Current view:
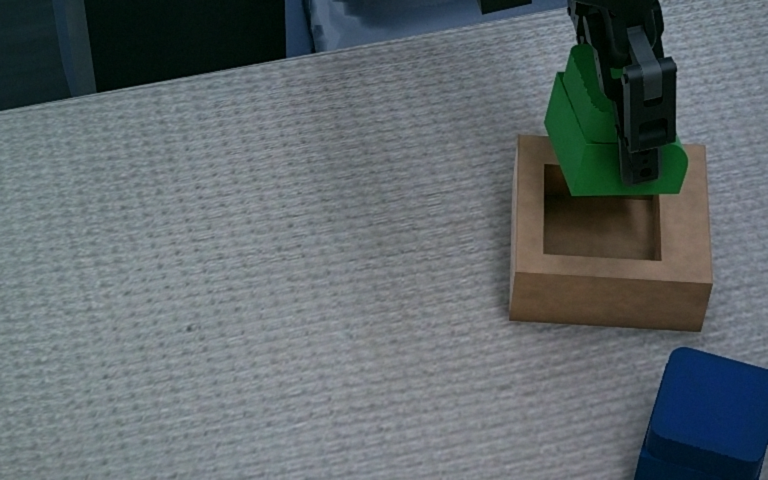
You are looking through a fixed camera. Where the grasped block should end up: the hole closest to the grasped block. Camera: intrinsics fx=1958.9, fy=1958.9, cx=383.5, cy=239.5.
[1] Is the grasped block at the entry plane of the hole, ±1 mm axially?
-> no
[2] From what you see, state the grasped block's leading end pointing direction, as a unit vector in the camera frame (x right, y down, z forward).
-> [-0.14, 0.73, 0.66]
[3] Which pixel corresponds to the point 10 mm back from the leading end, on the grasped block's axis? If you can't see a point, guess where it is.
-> (614, 144)
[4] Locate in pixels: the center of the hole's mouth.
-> (601, 211)
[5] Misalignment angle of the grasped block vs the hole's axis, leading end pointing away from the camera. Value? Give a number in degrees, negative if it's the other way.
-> -11.0
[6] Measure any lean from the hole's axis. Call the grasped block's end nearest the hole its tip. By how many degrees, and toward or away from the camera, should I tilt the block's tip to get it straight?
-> 11.0 degrees, away from the camera.
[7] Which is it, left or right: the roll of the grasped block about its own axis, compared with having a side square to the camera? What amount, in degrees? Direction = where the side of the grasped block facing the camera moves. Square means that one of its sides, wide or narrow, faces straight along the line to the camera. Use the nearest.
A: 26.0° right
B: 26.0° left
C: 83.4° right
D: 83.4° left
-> A
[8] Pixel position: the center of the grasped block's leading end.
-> (610, 157)
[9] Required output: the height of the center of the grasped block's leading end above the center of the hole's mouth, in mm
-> 36
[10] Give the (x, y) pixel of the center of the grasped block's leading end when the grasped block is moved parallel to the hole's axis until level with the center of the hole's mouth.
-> (603, 198)
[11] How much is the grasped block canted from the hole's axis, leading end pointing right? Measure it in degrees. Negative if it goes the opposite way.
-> -5.0
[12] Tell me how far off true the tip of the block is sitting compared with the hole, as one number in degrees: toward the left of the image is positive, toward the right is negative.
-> 5.0°
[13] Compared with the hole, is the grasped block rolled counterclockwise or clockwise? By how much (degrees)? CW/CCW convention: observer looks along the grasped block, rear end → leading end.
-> 13.5° counterclockwise
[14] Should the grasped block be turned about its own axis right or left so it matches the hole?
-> left
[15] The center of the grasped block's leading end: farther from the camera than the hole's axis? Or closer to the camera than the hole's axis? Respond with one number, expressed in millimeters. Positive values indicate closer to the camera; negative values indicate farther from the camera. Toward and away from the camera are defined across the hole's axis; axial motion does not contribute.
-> -10
